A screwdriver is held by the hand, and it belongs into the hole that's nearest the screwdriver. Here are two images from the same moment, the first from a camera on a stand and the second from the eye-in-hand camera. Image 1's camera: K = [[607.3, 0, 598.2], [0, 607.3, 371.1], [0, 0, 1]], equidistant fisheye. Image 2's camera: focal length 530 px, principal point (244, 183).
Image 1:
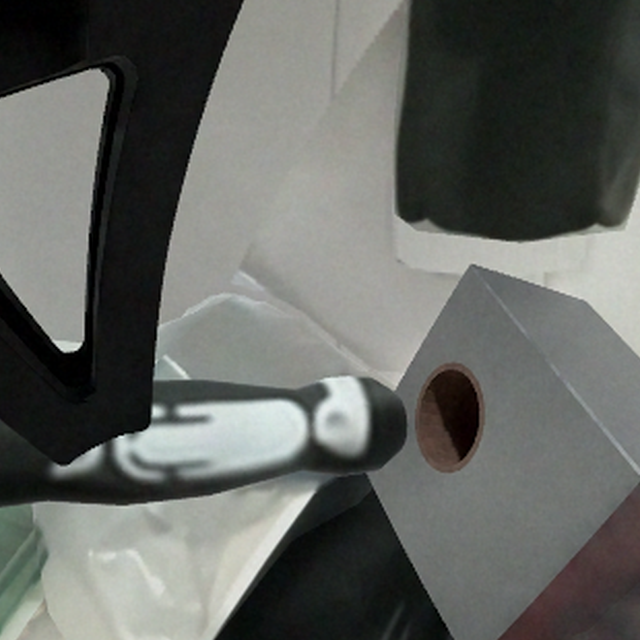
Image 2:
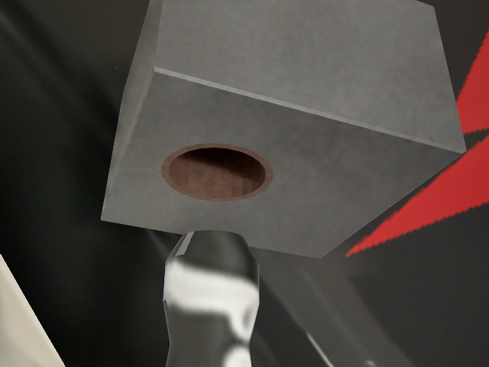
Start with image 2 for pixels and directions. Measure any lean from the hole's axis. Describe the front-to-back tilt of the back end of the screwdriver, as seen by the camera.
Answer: Leaning away from the camera
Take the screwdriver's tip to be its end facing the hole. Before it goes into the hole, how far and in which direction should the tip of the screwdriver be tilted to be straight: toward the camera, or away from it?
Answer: 8° away from the camera
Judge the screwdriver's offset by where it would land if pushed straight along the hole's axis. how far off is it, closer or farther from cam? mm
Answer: farther, 2.2 mm
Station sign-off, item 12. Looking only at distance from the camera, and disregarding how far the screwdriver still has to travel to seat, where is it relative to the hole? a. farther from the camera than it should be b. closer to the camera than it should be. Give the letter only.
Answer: a
